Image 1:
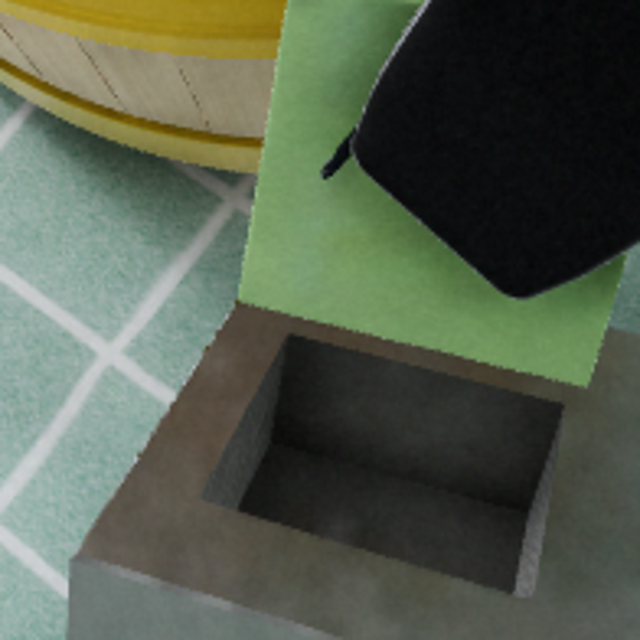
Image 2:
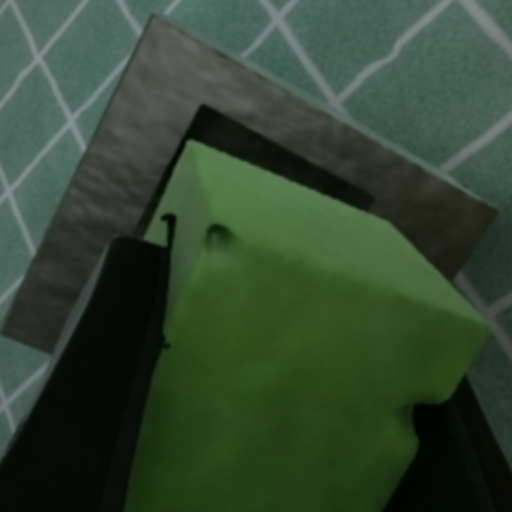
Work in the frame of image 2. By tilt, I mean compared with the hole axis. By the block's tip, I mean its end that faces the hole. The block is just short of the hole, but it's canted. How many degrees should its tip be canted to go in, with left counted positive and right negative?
-7°
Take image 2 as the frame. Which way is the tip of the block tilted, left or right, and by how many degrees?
Left, 7 degrees
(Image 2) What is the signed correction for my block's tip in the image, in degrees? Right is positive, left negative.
7°
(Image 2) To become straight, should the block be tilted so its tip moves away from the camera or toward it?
It should be tilted so its tip moves away from the camera.
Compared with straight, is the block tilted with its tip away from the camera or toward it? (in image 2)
It's tilted with its tip toward the camera.
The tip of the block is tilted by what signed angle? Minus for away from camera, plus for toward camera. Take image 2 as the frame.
+4°
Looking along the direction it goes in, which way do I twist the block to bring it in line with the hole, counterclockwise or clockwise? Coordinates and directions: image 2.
Twist it 4° clockwise.
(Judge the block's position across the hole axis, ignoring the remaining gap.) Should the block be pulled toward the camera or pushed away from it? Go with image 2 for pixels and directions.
pushed
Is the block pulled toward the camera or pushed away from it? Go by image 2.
pulled
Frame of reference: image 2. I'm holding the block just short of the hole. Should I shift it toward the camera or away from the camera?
I should shift it away from the camera.
